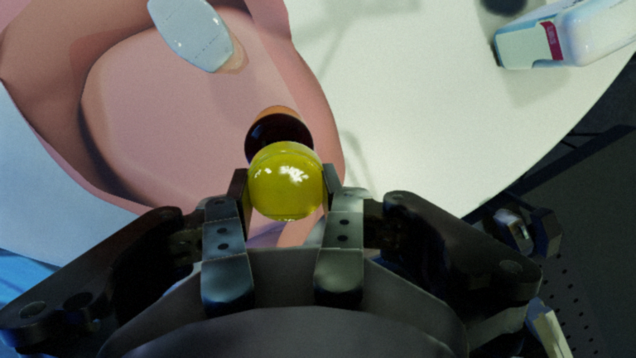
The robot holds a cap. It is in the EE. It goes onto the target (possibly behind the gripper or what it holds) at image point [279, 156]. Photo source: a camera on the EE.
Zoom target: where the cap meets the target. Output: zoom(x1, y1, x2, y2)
zoom(210, 120, 350, 260)
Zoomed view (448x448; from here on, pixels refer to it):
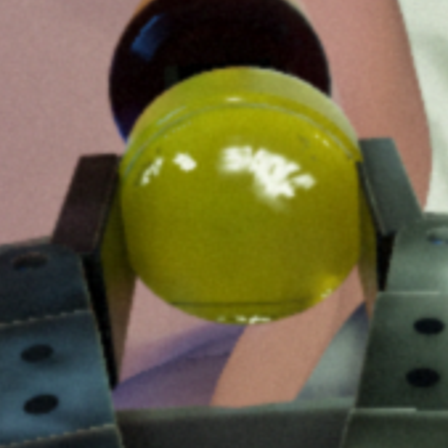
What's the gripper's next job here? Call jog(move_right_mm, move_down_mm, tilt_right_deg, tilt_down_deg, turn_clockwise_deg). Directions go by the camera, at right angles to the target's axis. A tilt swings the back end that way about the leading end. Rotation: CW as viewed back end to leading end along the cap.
jog(-3.4, -2.9, 2, -13, 0)
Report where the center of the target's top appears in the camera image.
x=222, y=115
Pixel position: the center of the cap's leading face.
x=244, y=179
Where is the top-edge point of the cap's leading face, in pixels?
x=240, y=67
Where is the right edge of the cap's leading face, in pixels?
x=364, y=177
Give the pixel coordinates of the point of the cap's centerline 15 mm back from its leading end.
x=244, y=226
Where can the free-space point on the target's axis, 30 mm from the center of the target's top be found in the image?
x=223, y=152
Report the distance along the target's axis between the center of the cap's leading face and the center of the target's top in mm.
Unclear from nearly end-on: probably 30 to 52 mm. A look from the side would settle it.
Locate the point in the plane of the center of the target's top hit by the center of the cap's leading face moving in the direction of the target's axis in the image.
x=239, y=129
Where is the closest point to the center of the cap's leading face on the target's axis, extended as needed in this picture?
x=223, y=163
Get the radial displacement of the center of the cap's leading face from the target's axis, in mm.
4.4 mm
